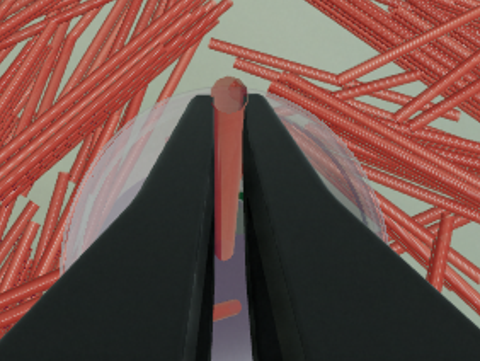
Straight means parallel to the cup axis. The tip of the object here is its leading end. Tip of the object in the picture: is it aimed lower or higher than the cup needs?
lower

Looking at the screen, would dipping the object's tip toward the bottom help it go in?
No
